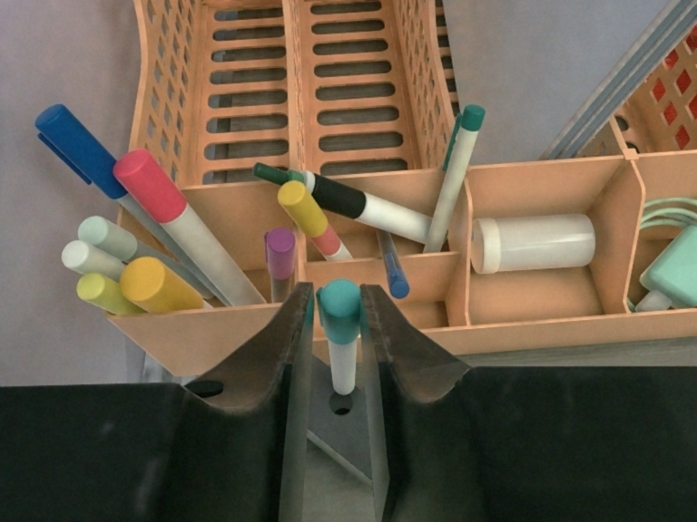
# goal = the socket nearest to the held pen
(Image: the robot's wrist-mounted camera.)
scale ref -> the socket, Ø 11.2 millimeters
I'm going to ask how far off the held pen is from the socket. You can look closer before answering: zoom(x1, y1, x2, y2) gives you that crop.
zoom(290, 310, 390, 410)
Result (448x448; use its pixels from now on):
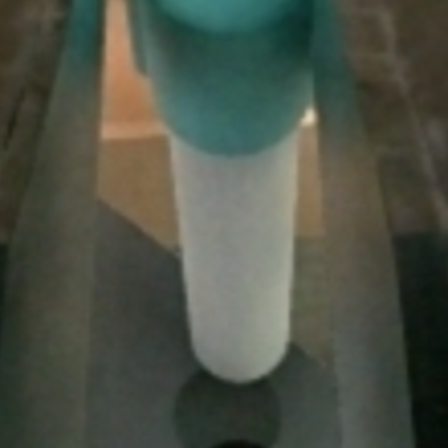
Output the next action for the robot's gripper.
Move the held pen 1.4 mm left and 7.8 mm down in the image. Then push it straight in.
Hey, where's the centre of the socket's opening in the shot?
(227, 416)
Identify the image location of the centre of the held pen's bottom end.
(239, 334)
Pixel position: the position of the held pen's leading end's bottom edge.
(239, 383)
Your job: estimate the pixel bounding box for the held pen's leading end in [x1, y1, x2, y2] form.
[191, 286, 288, 383]
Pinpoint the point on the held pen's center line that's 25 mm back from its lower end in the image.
(238, 274)
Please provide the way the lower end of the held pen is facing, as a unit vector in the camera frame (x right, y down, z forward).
[0.00, 0.44, 0.90]
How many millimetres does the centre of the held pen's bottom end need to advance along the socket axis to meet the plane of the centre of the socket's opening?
Can't tell exactly from nearly end-on: about 0 to 14 mm. A look from the side would help.
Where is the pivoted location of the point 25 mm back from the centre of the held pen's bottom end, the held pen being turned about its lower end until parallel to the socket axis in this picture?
(233, 267)
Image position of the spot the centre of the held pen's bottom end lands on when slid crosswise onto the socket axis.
(226, 411)
